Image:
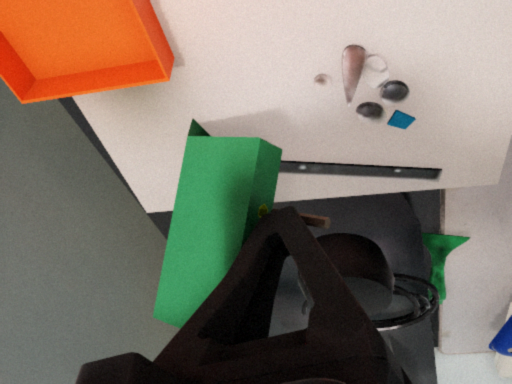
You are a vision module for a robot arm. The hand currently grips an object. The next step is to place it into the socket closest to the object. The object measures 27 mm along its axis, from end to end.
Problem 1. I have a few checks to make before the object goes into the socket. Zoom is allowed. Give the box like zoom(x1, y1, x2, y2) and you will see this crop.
zoom(240, 150, 350, 260)
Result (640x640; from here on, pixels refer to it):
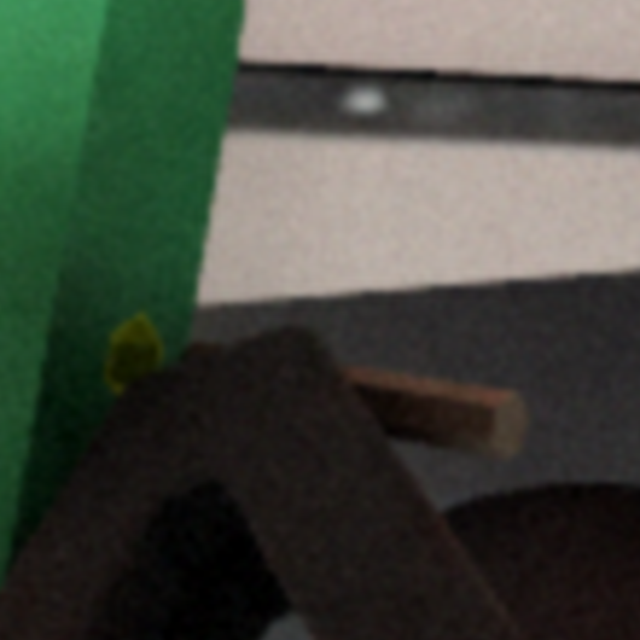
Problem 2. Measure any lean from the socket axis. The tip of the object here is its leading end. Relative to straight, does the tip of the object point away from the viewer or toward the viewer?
away
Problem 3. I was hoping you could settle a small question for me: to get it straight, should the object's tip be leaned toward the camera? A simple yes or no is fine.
Yes
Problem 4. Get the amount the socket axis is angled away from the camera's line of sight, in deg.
56
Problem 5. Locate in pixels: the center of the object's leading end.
(192, 370)
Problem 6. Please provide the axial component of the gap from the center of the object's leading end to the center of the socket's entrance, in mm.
2.4
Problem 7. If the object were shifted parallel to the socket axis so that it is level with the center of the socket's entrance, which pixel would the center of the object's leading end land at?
(164, 366)
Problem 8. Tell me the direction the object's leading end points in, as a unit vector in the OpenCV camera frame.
[-0.73, -0.10, 0.68]
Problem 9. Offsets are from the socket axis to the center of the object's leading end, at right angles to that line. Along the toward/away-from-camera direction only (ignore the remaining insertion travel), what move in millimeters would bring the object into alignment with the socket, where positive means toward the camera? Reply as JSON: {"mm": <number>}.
{"mm": 4.0}
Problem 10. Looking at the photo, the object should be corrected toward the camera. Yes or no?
Yes
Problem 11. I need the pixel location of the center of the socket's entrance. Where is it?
(134, 359)
